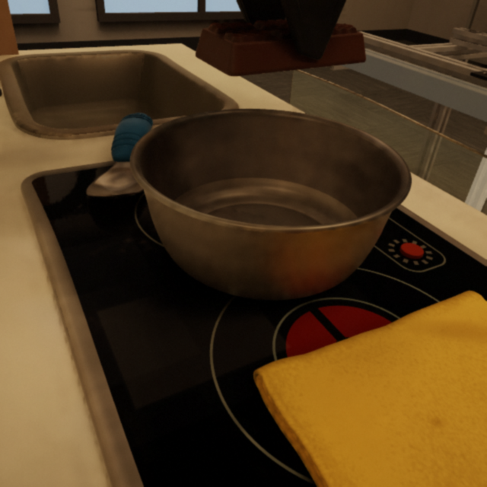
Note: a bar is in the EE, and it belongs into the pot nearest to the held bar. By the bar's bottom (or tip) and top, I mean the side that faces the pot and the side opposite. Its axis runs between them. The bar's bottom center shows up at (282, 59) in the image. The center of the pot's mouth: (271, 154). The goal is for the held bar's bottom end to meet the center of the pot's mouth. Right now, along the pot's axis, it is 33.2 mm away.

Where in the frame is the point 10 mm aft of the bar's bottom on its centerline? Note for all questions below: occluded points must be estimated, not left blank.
(284, 34)
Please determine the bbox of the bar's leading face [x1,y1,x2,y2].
[193, 45, 368, 77]
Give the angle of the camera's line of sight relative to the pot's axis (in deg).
66
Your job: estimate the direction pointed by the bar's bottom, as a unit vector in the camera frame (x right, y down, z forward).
[-0.05, 0.81, 0.58]
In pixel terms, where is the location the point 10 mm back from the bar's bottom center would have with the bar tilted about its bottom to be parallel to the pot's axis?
(284, 34)
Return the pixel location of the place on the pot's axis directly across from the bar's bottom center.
(279, 75)
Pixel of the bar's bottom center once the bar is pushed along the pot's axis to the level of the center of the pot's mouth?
(274, 130)
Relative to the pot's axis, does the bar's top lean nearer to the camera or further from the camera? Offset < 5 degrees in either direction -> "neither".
neither
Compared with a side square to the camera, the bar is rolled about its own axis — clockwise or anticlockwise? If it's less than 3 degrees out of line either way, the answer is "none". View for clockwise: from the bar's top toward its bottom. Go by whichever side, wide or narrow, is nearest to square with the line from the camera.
anticlockwise
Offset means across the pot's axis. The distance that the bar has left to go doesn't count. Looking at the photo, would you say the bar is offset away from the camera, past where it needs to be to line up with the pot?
Yes
